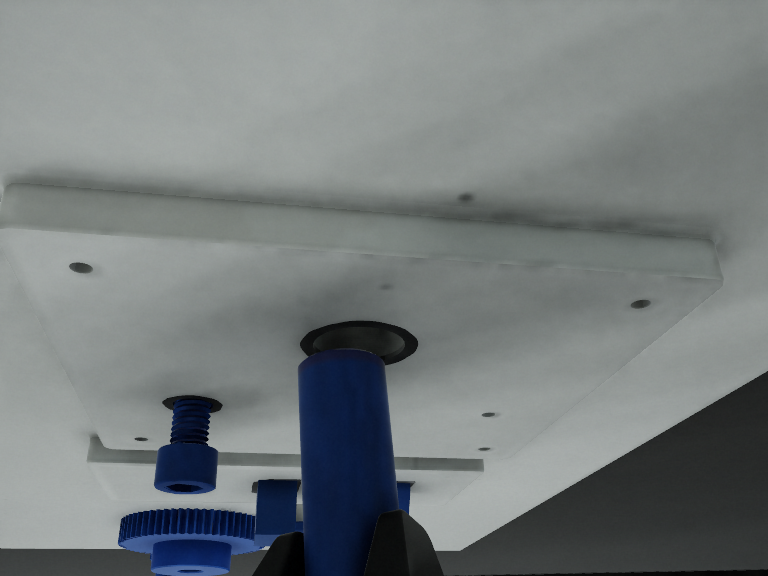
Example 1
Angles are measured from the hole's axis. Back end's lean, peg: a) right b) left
a
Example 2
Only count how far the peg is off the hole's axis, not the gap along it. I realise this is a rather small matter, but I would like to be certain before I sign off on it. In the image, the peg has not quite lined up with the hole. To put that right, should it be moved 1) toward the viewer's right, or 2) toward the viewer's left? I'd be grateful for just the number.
1
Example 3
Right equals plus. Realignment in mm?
3 mm
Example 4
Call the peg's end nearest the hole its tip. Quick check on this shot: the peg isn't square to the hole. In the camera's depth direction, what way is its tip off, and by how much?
Away from the camera, 3°
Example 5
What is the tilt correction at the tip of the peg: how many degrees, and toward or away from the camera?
3° toward the camera
